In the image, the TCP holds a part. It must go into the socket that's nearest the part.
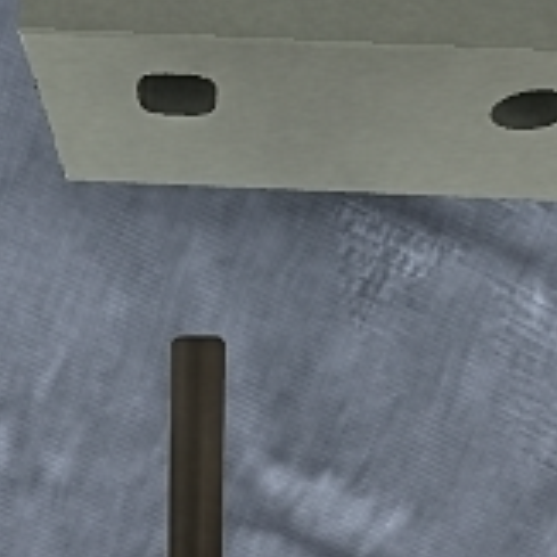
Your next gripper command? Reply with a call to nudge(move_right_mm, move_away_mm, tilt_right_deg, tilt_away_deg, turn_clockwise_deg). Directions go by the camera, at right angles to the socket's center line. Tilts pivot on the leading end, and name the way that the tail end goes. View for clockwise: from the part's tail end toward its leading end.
nudge(-3.9, 3.0, -2, -15, 0)
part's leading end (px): [198, 335]
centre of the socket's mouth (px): [177, 95]
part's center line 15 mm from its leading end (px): [196, 466]
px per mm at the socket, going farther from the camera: 4.2
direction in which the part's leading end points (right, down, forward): [0.02, -1.00, -0.06]

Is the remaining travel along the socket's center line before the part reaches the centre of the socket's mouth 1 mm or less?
no
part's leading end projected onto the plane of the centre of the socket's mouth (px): [209, 84]
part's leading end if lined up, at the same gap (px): [164, 341]
